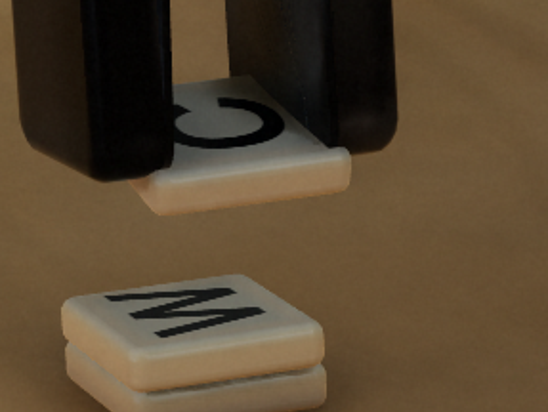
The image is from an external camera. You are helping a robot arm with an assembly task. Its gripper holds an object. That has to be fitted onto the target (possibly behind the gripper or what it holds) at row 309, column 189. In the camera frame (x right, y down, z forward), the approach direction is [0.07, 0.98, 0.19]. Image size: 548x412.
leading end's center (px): x=215, y=163
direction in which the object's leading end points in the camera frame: [0.02, 0.92, 0.39]
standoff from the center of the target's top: 13.4 mm
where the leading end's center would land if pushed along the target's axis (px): x=221, y=305
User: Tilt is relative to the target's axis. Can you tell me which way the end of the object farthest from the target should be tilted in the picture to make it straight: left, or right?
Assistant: Left
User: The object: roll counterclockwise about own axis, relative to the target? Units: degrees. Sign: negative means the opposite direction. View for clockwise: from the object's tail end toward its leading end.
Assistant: -0.7
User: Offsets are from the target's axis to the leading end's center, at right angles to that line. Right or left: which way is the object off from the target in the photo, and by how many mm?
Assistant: Right, 2.9 mm
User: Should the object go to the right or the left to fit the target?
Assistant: It should go to the left.
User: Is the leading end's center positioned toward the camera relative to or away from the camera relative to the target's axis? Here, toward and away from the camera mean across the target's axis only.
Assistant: away
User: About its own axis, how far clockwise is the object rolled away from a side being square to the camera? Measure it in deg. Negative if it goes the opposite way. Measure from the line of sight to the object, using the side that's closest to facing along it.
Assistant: -22.9
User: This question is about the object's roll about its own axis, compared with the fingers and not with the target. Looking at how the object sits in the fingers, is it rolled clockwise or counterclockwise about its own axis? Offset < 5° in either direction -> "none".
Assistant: none
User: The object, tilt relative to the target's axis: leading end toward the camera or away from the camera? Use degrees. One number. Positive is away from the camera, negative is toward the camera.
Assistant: +11.2
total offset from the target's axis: 3.1 mm
